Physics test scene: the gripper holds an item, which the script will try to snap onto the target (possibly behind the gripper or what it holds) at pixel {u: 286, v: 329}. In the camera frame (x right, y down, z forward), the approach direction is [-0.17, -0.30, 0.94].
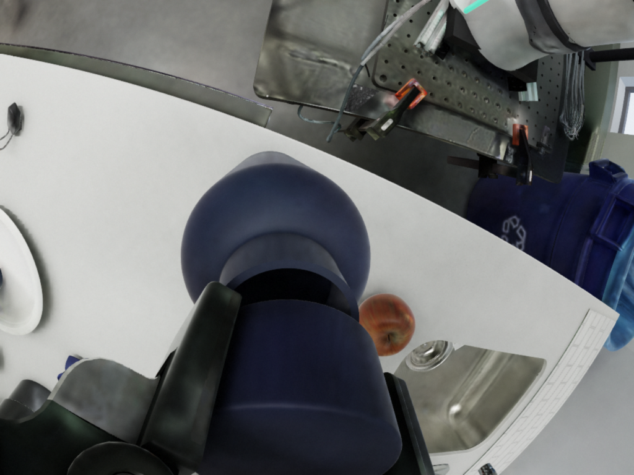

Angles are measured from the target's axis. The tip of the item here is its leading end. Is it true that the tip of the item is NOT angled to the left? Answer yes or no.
yes

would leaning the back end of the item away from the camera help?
no

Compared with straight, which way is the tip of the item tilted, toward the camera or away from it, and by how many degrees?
Toward the camera, 6°

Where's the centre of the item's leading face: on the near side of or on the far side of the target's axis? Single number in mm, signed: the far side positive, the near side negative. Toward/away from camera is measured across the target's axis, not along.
7.7

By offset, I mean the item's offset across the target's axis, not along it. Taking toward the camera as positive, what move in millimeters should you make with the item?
7.7 mm

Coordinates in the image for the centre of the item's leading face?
(288, 368)

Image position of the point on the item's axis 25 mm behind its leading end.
(287, 461)

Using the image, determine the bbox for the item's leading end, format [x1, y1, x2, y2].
[200, 297, 376, 415]

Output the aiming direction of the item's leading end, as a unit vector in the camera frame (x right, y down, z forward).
[-0.05, -0.40, 0.91]

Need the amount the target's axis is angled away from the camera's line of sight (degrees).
35°

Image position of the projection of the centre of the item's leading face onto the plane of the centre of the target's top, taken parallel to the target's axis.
(286, 354)

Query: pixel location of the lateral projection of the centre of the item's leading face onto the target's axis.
(288, 343)

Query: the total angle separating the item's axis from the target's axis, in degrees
9°
